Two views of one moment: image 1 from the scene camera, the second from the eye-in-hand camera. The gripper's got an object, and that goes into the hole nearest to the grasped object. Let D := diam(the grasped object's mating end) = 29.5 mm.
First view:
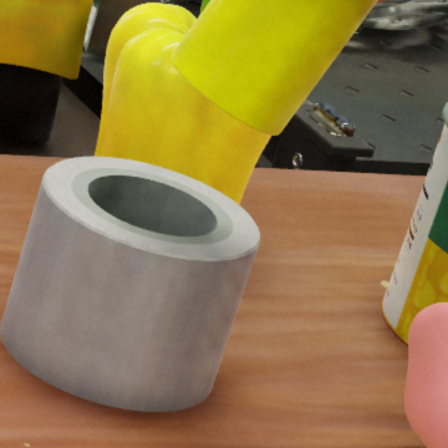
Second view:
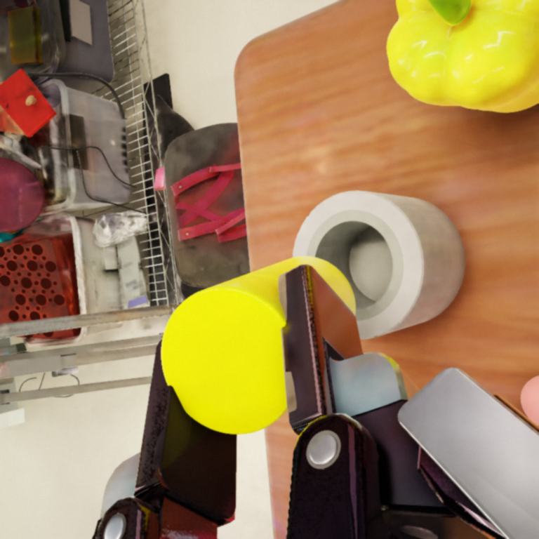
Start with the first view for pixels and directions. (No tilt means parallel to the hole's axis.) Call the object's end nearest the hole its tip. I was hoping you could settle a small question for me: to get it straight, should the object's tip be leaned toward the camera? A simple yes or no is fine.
No
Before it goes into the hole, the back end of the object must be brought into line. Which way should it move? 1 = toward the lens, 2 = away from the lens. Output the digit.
1
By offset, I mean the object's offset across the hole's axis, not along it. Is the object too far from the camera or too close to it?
Too close to the camera, by 7.2 mm.
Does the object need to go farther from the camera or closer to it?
Farther from the camera, by 7.2 mm.
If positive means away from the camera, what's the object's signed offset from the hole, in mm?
-7.2 mm
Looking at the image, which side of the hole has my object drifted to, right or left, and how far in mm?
Right, 8.1 mm
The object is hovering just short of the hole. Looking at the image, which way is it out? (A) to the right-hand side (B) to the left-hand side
A
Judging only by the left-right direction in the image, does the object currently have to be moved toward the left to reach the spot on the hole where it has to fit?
Yes
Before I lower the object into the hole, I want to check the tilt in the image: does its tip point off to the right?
No
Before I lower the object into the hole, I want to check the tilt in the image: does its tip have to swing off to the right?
Yes
